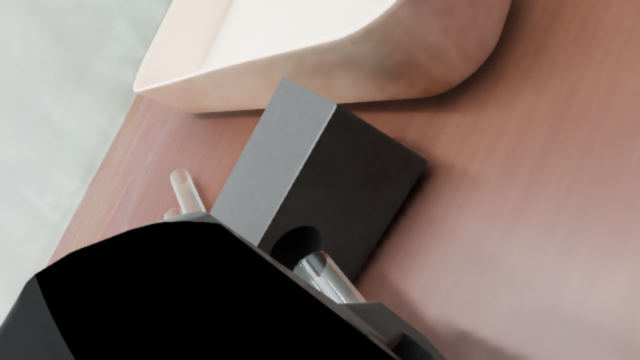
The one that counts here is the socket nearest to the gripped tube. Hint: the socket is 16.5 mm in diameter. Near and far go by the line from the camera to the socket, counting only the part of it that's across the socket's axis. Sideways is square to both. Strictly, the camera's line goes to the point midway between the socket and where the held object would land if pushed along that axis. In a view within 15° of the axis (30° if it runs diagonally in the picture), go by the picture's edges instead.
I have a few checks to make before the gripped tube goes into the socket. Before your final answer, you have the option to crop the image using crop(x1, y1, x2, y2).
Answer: crop(240, 210, 360, 330)
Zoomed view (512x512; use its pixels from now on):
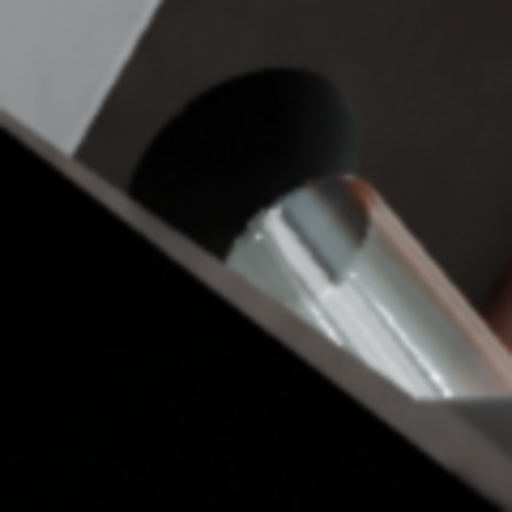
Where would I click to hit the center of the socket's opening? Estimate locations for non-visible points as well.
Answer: (247, 180)
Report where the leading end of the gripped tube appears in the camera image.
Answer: (300, 246)
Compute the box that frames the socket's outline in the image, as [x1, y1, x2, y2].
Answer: [125, 68, 361, 287]
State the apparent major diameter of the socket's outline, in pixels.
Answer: 263 px
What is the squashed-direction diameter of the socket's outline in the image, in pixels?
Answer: 184 px
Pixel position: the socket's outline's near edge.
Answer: (188, 102)
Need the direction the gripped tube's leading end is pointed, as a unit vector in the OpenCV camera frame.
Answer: [-0.53, -0.51, 0.67]
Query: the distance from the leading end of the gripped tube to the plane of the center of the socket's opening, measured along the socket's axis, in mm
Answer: 2.2 mm
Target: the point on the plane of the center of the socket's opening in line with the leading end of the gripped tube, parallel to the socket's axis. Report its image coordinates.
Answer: (285, 226)
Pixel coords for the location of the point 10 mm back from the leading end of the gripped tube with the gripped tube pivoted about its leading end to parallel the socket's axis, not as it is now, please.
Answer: (376, 346)
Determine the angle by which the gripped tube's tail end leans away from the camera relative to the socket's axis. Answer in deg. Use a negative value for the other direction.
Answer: 9
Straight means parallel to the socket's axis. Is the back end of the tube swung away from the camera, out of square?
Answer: Yes
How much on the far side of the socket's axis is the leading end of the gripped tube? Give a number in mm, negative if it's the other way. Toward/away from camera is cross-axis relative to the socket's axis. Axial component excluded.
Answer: 5.5
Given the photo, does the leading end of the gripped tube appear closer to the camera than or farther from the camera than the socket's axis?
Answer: Farther
